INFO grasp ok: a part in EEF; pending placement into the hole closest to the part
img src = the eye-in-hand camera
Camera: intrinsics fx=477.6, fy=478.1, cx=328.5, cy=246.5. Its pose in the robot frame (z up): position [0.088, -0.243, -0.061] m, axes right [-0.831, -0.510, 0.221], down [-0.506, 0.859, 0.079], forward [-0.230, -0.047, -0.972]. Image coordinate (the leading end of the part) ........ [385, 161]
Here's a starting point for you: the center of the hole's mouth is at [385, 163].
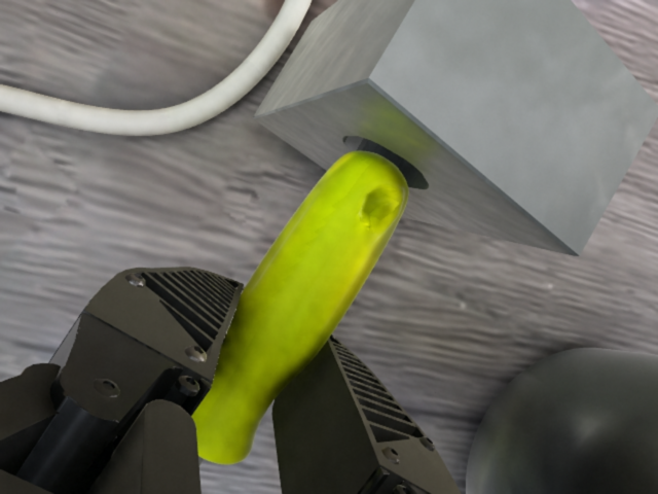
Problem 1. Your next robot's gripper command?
Tilt the part's rear end 3° right and 5° to the near side, pivoting on its leading end. Shift the part 4 mm to the far side. Then guide it straight in.
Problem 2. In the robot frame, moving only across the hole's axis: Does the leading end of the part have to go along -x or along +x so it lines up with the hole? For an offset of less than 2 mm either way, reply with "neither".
neither
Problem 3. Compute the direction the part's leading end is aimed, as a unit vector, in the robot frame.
[-0.02, -0.99, 0.10]
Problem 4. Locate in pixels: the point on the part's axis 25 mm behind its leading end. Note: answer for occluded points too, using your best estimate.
[334, 240]
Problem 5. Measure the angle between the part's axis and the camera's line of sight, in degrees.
81
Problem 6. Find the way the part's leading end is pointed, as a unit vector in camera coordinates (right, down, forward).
[0.55, -0.84, -0.05]
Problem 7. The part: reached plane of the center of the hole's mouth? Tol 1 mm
Yes
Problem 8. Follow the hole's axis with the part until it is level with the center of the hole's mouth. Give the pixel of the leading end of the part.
[386, 159]
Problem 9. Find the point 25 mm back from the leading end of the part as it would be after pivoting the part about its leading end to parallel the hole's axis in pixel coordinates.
[337, 242]
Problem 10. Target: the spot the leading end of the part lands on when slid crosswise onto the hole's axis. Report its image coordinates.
[384, 165]
